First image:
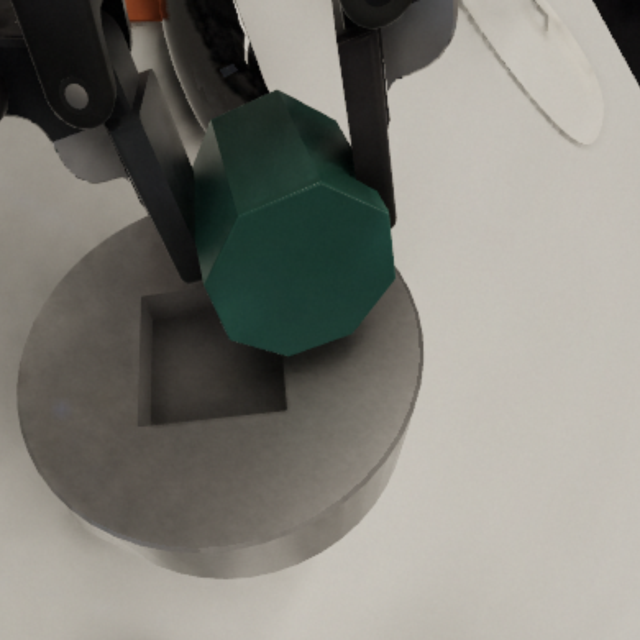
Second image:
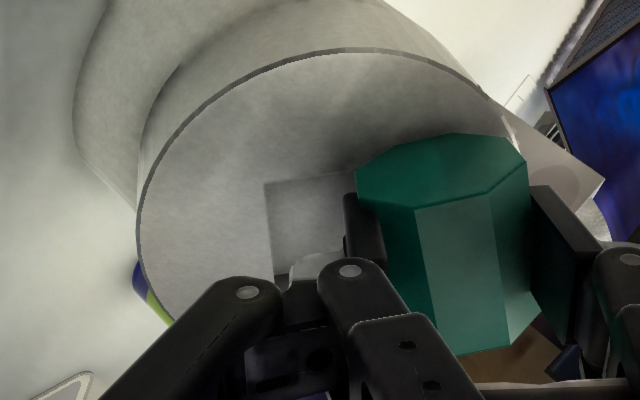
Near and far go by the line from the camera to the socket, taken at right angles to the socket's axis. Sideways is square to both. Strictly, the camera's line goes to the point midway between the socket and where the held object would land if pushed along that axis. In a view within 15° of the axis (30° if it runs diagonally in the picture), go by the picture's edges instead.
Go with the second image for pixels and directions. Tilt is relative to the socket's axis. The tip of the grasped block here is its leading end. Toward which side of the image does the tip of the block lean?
Right
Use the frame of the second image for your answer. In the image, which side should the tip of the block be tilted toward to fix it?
Left
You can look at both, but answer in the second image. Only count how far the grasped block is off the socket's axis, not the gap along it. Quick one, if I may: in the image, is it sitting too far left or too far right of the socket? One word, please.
right
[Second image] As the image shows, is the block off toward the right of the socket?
Yes
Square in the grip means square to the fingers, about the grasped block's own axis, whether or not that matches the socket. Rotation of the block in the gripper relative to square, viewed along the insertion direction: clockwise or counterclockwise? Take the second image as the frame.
Counterclockwise
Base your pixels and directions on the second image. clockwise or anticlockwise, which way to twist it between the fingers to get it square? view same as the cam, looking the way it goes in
clockwise
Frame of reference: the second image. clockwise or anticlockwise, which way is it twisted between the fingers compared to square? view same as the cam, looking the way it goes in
anticlockwise
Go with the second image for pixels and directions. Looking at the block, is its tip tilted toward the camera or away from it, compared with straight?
away
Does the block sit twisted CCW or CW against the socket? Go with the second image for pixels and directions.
It sits twisted 9° CCW.
